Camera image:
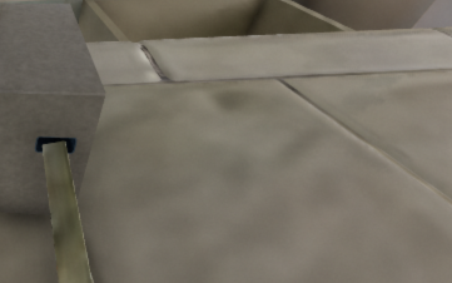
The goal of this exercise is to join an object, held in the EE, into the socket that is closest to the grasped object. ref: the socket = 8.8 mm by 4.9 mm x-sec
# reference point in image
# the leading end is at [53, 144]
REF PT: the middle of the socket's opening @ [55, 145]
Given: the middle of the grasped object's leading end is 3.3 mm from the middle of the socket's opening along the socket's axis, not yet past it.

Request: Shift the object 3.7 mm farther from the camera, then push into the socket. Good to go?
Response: Not yet. Tilt the object's rear end 5 degrees closer to the camera, pivoting on its leading end. Twist it 18 degrees clockwise, as seen from its rear end. Then make that move, and guide it straight in.

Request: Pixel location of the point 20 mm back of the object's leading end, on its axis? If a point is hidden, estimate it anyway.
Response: [67, 231]

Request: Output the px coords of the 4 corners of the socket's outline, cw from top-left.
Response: [37, 137], [76, 138], [72, 153], [35, 151]

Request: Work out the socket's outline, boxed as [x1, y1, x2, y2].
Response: [35, 137, 76, 153]

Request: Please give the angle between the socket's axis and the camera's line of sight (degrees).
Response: 46 degrees

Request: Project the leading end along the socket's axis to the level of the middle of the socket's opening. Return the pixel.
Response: [52, 134]

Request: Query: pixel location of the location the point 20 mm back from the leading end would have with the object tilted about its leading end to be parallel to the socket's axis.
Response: [67, 226]

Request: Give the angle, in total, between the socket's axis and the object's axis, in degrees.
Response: 5 degrees
